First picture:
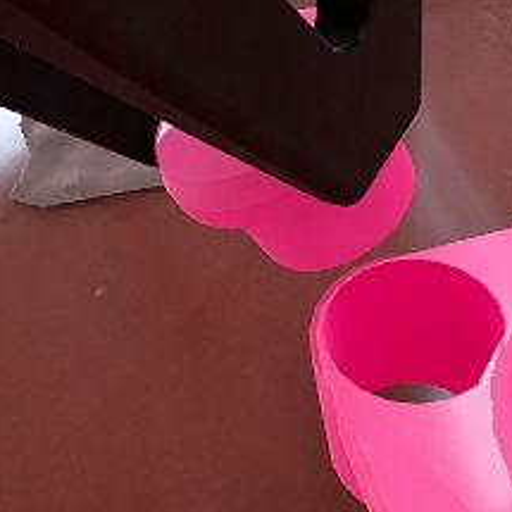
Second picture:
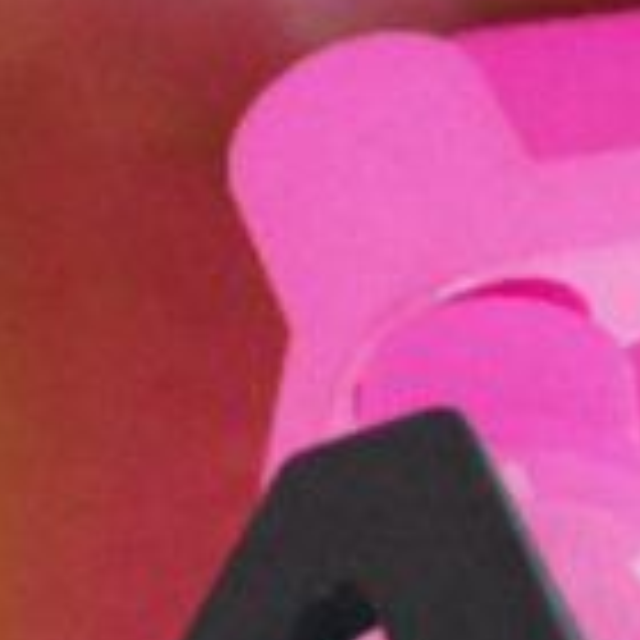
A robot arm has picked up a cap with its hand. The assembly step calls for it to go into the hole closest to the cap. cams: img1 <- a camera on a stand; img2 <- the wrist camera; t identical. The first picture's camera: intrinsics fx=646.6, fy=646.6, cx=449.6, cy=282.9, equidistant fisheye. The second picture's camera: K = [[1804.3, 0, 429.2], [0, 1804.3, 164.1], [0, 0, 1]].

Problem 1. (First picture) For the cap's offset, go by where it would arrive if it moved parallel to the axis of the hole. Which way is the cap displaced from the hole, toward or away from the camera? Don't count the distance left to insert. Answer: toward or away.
away
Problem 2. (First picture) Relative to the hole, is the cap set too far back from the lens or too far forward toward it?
Too far back from the lens, 11.4 mm.
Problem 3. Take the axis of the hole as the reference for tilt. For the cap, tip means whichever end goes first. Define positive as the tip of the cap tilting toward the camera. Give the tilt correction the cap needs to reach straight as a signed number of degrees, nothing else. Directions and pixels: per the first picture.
8
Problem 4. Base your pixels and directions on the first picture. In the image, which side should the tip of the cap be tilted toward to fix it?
Left
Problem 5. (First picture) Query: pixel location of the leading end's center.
(333, 198)
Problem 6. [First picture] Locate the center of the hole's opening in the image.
(415, 325)
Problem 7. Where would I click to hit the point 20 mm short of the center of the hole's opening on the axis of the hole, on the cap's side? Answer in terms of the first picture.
(419, 207)
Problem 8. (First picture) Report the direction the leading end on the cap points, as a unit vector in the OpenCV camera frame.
[0.28, 0.52, 0.81]
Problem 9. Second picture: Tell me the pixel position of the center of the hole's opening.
(473, 366)
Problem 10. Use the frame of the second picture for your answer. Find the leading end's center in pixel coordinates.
(497, 386)
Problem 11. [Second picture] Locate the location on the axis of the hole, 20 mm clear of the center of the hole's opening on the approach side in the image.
(564, 546)
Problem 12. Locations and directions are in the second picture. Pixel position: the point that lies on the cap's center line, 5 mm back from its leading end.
(498, 436)
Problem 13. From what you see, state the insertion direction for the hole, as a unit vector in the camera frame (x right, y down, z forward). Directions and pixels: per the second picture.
[-0.37, -0.69, 0.62]
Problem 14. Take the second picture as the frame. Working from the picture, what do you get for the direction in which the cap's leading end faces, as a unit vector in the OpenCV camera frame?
[0.01, -0.70, 0.71]
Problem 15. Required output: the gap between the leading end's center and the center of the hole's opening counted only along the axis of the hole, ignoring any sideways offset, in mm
12.2 mm
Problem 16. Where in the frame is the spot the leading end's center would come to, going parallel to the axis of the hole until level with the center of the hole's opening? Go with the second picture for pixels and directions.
(441, 276)
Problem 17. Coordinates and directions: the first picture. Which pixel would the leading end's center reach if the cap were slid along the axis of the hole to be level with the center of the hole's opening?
(339, 264)
